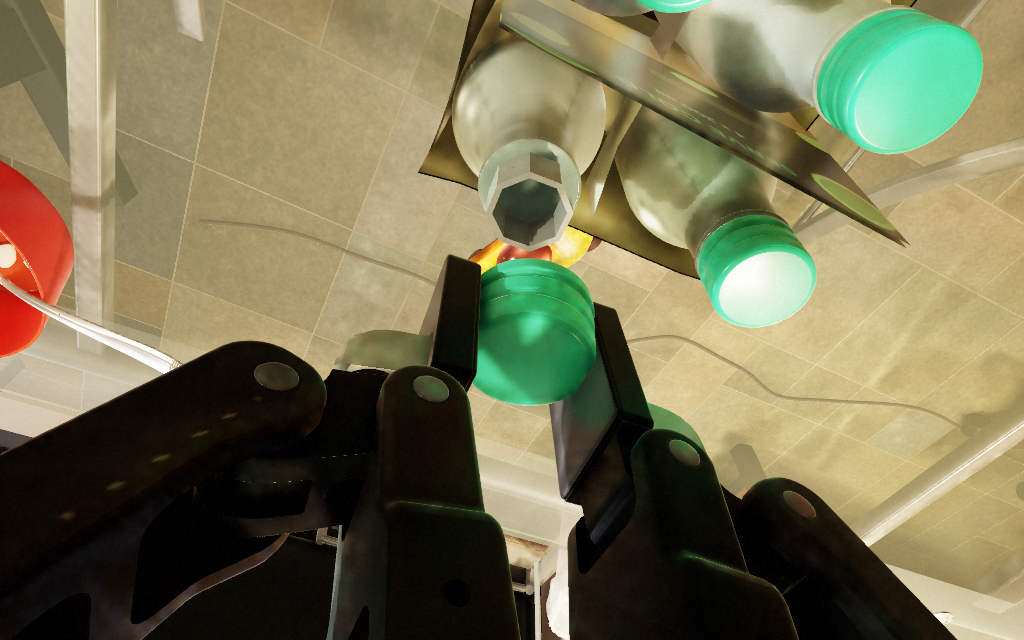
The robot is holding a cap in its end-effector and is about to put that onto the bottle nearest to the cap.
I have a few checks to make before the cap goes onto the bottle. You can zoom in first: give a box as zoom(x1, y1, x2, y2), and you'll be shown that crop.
zoom(410, 90, 690, 370)
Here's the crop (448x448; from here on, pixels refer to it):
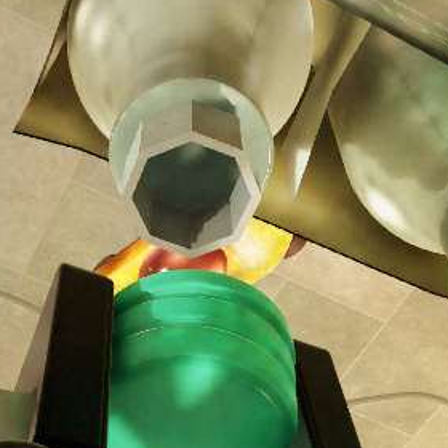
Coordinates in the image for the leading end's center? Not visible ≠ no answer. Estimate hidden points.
(191, 349)
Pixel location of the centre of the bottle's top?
(190, 197)
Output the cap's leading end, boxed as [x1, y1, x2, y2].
[90, 266, 293, 421]
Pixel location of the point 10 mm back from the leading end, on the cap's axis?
(188, 405)
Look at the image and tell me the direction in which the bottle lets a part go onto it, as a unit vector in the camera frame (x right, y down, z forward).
[0.02, -0.61, 0.80]
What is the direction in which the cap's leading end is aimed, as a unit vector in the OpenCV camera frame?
[0.06, -0.67, 0.74]
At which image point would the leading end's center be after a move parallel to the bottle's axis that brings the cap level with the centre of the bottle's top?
(190, 239)
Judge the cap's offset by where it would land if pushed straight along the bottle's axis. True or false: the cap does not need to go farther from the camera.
True
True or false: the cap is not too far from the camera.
False
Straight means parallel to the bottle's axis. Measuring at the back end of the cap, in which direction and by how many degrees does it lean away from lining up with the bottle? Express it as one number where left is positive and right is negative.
+2.5°
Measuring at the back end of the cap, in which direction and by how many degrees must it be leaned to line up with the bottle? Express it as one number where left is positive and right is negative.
-2.5°
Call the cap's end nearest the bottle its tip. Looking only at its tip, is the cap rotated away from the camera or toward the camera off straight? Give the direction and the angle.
Toward the camera, 4.6°
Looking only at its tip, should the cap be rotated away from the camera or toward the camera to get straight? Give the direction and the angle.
Away from the camera, 4.6°
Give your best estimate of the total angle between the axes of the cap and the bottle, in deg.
5.3
